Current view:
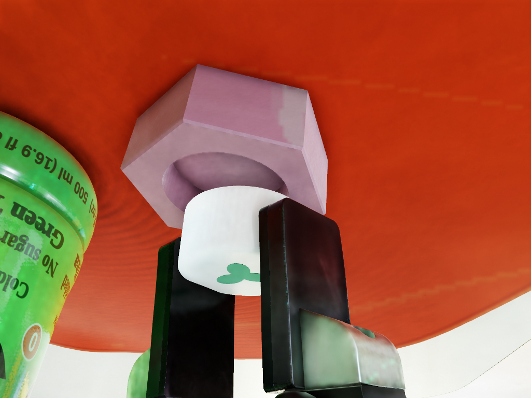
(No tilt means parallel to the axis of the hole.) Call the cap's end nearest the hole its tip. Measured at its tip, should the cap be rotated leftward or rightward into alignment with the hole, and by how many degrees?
Rightward, 4°
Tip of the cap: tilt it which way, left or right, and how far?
4° to the right
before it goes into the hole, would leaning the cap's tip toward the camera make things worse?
yes
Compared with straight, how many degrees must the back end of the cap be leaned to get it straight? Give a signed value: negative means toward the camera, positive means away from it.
-4°
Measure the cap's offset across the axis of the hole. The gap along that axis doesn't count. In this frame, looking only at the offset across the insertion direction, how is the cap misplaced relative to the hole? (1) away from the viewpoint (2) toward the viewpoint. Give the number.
1
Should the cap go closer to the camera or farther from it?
Closer
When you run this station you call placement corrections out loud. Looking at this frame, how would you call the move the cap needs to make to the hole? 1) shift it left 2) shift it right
1
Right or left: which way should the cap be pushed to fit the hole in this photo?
It should be pushed to the left.
